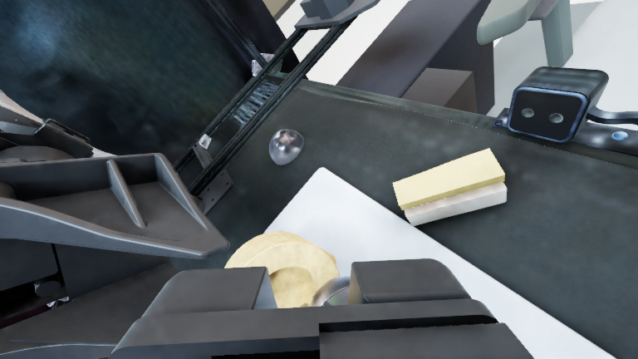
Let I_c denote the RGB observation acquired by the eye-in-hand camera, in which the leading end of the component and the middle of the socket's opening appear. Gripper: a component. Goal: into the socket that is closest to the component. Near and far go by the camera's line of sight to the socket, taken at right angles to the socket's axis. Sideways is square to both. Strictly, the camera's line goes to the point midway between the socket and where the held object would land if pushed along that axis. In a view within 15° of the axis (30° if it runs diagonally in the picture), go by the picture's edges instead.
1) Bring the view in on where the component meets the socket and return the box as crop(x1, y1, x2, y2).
crop(170, 129, 400, 359)
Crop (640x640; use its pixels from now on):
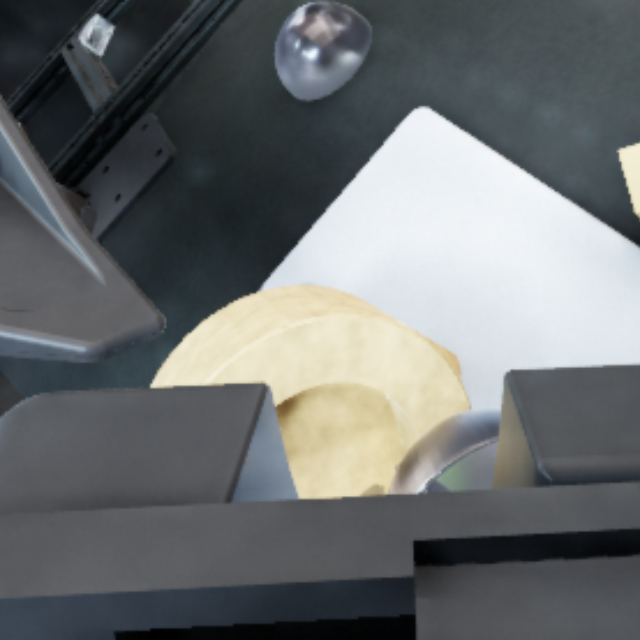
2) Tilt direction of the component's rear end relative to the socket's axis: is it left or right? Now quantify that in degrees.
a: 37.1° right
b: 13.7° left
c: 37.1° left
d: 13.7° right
b
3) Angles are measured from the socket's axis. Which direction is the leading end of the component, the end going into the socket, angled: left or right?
right
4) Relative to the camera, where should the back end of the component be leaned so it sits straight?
Toward the camera
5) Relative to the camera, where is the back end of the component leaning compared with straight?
Away from the camera
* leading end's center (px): x=454, y=452
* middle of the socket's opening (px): x=329, y=489
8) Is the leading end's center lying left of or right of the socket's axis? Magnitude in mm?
28 mm right
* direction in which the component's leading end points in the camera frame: [-0.33, -0.26, 0.91]
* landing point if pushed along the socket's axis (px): x=432, y=433
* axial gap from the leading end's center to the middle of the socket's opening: 12 mm
